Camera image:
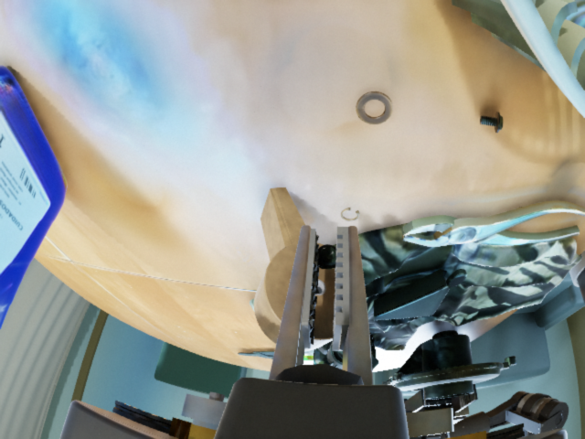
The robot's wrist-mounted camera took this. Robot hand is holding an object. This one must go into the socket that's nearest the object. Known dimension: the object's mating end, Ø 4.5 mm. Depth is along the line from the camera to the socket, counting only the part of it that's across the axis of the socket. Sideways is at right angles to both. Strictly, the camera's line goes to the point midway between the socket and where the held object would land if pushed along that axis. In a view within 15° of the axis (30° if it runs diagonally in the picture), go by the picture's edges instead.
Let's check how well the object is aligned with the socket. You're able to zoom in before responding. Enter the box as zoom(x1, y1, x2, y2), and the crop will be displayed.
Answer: zoom(270, 230, 370, 330)
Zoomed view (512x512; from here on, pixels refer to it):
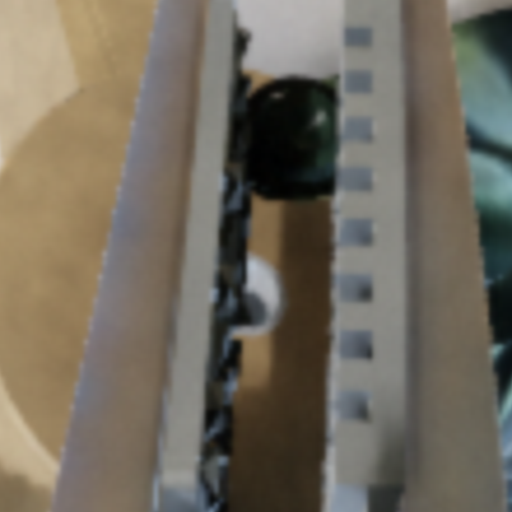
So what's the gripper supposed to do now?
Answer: Swing the object's back end 12° to the far side, pivoting on its leading end. Shift the object 4.7 mm right. Then guide it straight in.
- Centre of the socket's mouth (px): [243, 293]
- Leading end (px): [271, 176]
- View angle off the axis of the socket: 31°
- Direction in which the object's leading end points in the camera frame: [-0.14, 0.46, 0.87]
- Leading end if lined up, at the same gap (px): [316, 212]
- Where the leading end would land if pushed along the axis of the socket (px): [203, 260]
